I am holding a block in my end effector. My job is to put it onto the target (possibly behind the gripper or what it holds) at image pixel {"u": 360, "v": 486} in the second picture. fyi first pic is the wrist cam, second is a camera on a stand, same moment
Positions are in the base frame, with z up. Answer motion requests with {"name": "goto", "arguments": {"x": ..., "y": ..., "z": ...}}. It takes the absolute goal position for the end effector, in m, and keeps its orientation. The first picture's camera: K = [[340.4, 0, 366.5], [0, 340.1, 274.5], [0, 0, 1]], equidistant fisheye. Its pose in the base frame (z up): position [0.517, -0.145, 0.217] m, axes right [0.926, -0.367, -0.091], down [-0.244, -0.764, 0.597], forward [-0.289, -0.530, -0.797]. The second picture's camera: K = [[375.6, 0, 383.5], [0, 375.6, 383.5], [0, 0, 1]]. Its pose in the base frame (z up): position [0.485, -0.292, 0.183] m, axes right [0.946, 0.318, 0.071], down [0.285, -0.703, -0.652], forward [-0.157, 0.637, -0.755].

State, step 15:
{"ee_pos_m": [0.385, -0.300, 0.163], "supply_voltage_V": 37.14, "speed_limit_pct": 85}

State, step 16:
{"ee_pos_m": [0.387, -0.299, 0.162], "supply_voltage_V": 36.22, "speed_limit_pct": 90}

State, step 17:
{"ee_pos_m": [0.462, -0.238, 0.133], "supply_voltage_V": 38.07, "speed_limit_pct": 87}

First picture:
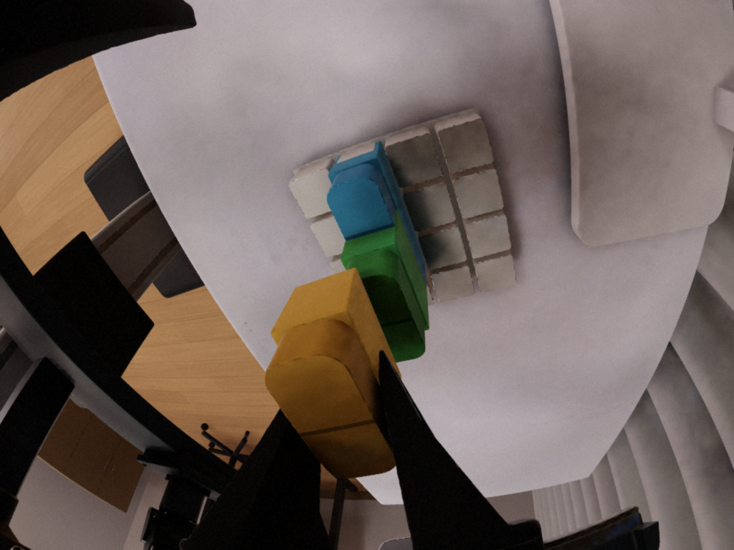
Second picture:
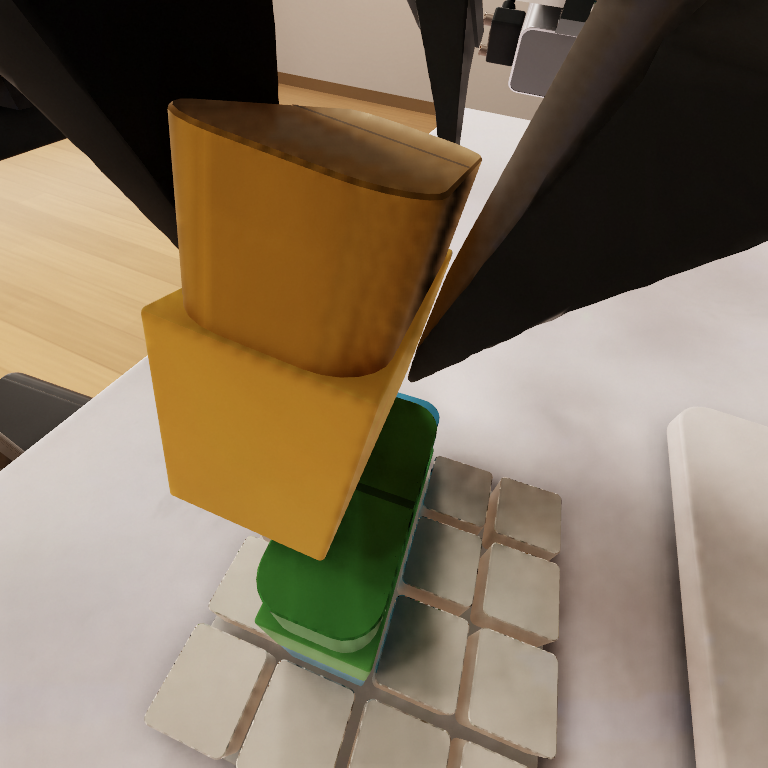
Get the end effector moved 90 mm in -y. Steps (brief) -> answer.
Now at [0.462, -0.238, 0.133]
Move by [0.000, -0.090, 0.000]
x: 0.462 + 0.000 = 0.462
y: -0.238 - 0.090 = -0.328
z: 0.133 + 0.000 = 0.133
=> {"name": "goto", "arguments": {"x": 0.462, "y": -0.328, "z": 0.133}}

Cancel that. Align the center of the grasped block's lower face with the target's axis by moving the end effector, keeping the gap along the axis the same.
{"name": "goto", "arguments": {"x": 0.476, "y": -0.246, "z": 0.133}}

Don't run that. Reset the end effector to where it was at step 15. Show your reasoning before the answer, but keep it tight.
Now at [0.462, -0.238, 0.133]
Move by [-0.077, -0.062, 0.030]
x: 0.462 - 0.077 = 0.385
y: -0.238 - 0.062 = -0.300
z: 0.133 + 0.030 = 0.163
=> {"name": "goto", "arguments": {"x": 0.385, "y": -0.300, "z": 0.163}}
